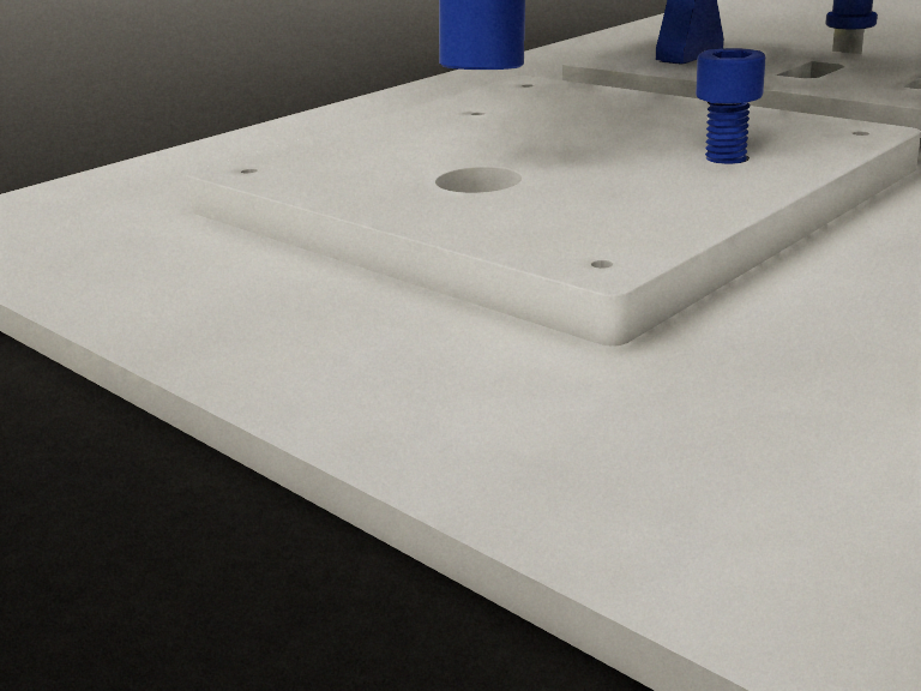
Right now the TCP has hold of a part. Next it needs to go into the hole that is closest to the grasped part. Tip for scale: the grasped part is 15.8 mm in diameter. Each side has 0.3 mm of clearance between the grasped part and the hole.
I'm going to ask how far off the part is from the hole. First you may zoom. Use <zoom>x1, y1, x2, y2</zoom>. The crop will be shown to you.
<zoom>390, 0, 680, 290</zoom>
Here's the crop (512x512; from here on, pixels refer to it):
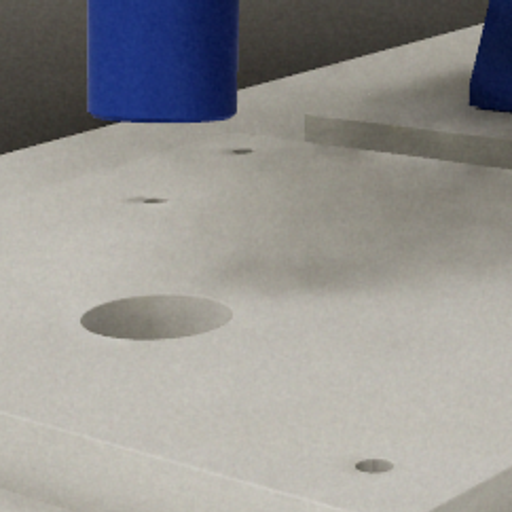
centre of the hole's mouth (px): (156, 315)
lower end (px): (162, 116)
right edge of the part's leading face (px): (236, 117)
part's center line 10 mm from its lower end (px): (163, 18)
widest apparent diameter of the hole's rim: 152 px
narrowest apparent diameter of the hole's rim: 45 px
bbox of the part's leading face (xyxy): [87, 110, 236, 123]
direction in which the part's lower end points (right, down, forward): [-0.01, 0.94, 0.34]
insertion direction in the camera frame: [0.05, 0.90, 0.43]
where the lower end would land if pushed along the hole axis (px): (170, 310)

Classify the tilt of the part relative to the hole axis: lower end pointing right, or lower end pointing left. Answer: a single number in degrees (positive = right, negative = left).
-3

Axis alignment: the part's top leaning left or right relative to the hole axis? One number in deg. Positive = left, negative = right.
-3

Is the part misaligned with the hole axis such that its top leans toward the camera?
no

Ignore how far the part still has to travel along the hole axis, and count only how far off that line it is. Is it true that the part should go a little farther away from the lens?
No
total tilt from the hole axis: 7°
